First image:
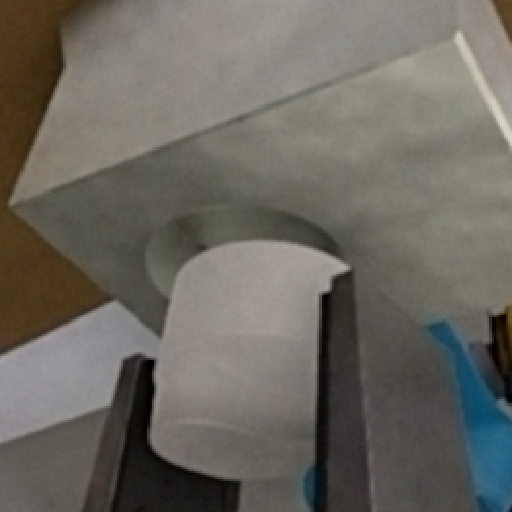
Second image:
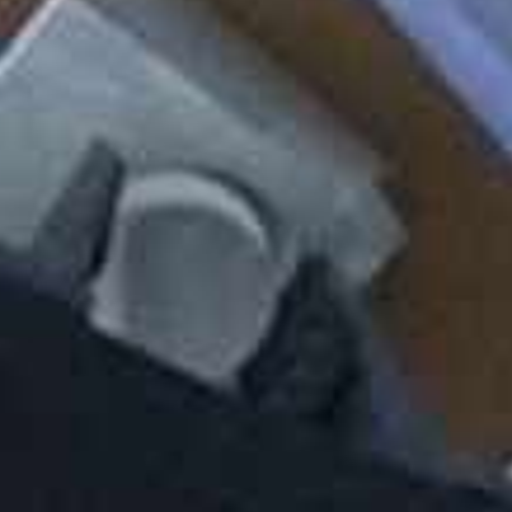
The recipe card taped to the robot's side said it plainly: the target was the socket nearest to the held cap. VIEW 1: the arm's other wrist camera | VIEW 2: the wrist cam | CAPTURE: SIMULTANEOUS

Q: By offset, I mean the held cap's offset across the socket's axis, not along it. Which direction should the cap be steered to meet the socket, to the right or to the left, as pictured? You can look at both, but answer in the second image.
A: It should be steered to the right.
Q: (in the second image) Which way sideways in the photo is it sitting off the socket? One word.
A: left
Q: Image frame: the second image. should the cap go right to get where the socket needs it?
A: yes
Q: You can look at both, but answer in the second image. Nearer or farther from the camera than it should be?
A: nearer
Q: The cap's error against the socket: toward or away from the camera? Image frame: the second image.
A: Toward
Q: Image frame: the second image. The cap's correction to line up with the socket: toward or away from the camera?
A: Away
